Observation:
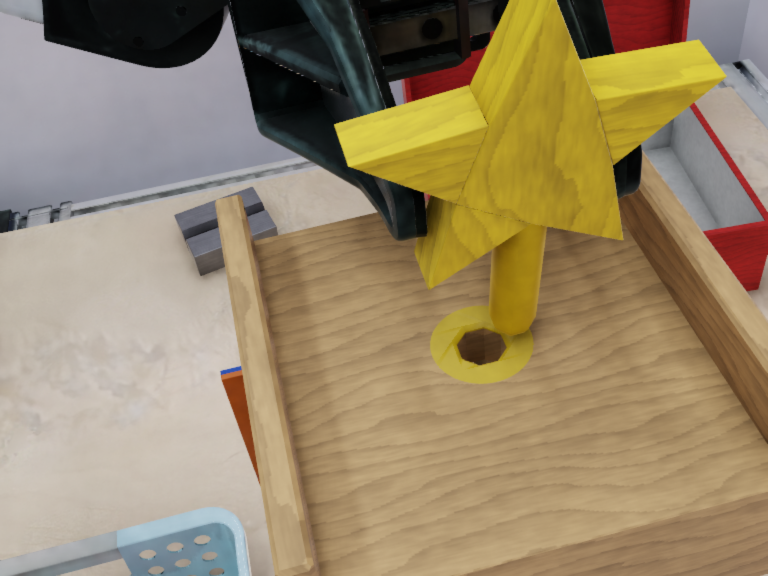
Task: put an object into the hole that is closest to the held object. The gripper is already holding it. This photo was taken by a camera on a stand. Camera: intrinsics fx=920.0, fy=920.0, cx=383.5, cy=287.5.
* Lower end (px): (511, 321)
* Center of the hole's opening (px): (481, 343)
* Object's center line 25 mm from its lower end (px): (517, 254)
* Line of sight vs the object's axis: 35°
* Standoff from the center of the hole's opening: 3.4 mm
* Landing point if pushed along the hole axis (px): (511, 331)
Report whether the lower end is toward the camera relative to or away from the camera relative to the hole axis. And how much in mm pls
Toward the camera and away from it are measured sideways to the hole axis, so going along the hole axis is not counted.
Away, 3.6 mm
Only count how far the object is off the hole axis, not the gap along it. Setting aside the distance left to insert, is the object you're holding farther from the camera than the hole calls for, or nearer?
Farther
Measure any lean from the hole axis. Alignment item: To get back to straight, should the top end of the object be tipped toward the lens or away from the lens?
The top end should be tipped 8° away from the lens.
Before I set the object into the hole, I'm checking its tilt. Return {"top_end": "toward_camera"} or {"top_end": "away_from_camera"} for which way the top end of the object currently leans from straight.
{"top_end": "toward_camera"}
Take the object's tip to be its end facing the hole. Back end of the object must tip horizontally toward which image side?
Left
